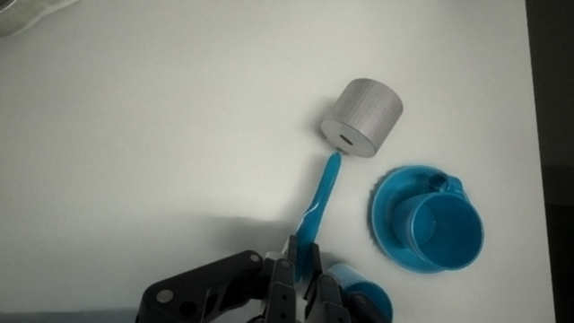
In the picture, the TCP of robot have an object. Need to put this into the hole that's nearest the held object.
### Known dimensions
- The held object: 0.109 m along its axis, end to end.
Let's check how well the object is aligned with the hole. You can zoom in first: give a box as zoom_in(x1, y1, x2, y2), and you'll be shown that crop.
zoom_in(280, 110, 380, 210)
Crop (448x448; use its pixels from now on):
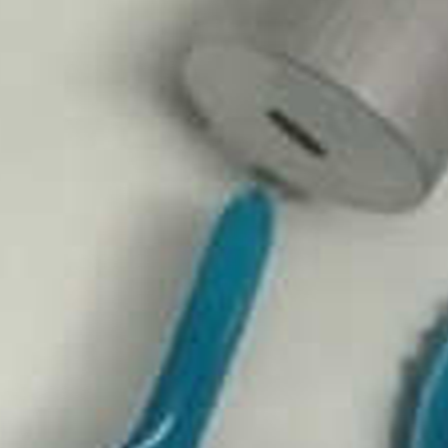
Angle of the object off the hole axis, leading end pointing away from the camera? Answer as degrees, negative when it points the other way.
0
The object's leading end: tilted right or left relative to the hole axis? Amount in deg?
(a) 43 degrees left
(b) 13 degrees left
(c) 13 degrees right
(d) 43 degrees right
b
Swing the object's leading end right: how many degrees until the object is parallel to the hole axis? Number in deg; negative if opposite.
13
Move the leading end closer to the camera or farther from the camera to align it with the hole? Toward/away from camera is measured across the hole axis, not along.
closer
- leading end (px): (259, 191)
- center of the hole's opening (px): (296, 133)
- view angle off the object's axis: 73 degrees
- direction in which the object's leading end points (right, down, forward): [0.38, -0.91, 0.18]
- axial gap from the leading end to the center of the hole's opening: 12 mm
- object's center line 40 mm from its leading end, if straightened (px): (141, 365)
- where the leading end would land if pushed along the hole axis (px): (293, 140)
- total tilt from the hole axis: 13 degrees
